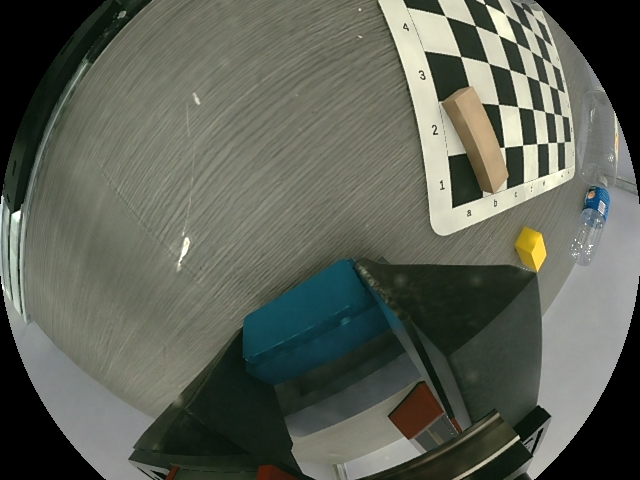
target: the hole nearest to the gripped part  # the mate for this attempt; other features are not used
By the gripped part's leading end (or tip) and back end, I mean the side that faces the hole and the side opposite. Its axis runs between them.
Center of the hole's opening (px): [330, 352]
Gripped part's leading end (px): [322, 335]
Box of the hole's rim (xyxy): [281, 298, 397, 403]
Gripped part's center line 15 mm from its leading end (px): [305, 319]
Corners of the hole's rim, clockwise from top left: [281, 357], [370, 298], [397, 340], [285, 403]
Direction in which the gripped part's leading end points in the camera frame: [0.48, 0.72, 0.50]
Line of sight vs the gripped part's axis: 41°
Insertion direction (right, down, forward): [0.58, 0.72, 0.39]
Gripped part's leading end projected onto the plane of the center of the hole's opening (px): [336, 346]
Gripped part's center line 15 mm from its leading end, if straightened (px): [302, 318]
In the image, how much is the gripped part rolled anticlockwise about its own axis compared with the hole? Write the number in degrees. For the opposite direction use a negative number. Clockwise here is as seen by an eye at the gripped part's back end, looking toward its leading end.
-1
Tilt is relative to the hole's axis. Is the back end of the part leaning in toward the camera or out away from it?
toward
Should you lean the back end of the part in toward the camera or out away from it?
away
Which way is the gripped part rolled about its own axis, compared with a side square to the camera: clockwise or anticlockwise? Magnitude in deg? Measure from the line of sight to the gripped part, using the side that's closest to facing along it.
23° clockwise
